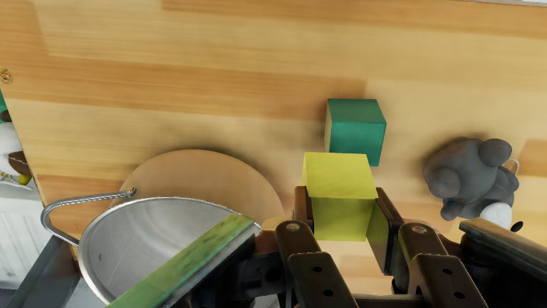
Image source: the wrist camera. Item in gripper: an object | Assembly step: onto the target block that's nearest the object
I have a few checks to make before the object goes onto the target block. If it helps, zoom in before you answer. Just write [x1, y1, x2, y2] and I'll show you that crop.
[250, 40, 430, 220]
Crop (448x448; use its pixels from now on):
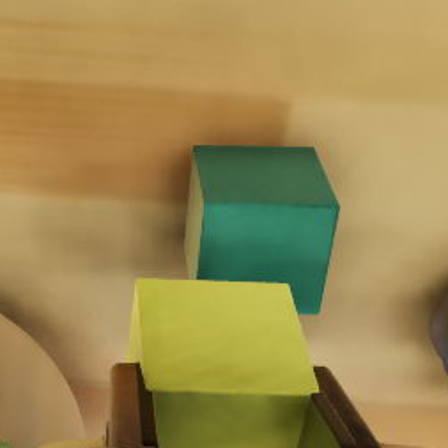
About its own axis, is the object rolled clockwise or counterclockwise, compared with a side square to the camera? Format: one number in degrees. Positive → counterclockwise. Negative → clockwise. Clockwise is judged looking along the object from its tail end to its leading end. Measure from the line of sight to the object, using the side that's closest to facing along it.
-15
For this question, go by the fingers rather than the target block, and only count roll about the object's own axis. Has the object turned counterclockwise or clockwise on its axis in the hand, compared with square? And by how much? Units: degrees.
2° clockwise
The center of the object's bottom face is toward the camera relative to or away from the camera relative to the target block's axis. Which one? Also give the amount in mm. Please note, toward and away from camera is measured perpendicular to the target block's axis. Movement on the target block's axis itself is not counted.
5 mm toward
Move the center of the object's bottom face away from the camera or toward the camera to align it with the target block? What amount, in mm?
5 mm away
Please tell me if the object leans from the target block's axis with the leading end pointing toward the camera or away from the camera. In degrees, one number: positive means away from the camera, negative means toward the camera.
-6
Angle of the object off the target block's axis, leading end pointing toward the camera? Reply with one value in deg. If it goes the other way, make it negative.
6
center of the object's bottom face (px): [201, 334]
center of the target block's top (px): [264, 262]
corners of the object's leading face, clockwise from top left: [136, 276], [289, 281], [261, 387], [122, 383]
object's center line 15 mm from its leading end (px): [211, 390]
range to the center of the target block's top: 21.2 cm
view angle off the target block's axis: 34°
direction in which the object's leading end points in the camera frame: [0.00, -0.64, 0.77]
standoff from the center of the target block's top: 28 mm
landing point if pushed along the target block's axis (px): [190, 257]
